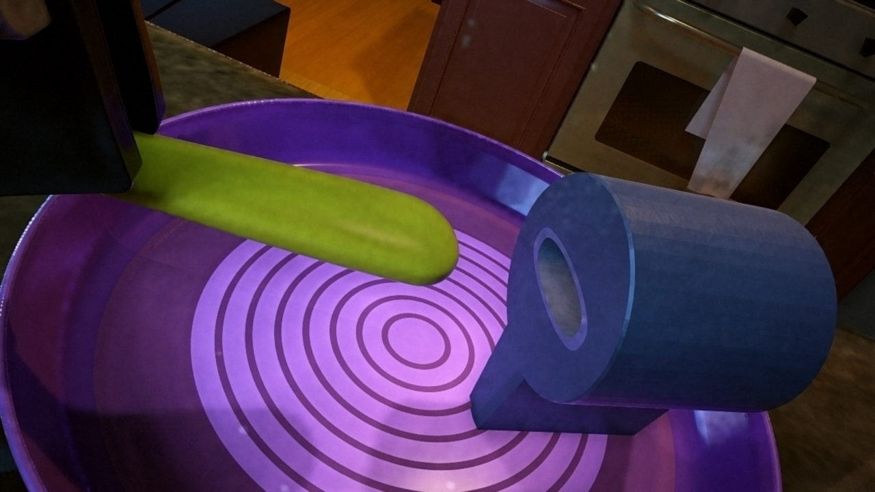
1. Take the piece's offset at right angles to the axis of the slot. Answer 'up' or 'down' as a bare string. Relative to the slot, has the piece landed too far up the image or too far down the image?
up

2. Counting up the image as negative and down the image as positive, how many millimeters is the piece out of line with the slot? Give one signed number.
-4.4 mm

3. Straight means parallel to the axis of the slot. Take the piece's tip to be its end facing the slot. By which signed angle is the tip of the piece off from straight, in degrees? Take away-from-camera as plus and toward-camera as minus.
+3°

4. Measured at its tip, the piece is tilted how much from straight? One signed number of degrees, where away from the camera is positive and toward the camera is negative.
+3°

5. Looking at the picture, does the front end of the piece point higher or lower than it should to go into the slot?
lower

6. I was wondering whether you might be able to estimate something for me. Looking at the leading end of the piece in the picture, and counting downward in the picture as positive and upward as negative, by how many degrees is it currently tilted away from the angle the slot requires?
+7°

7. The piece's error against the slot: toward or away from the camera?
Away

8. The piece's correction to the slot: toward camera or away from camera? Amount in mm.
Toward camera, 8.5 mm.

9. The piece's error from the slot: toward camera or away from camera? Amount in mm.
Away from camera, 8.5 mm.
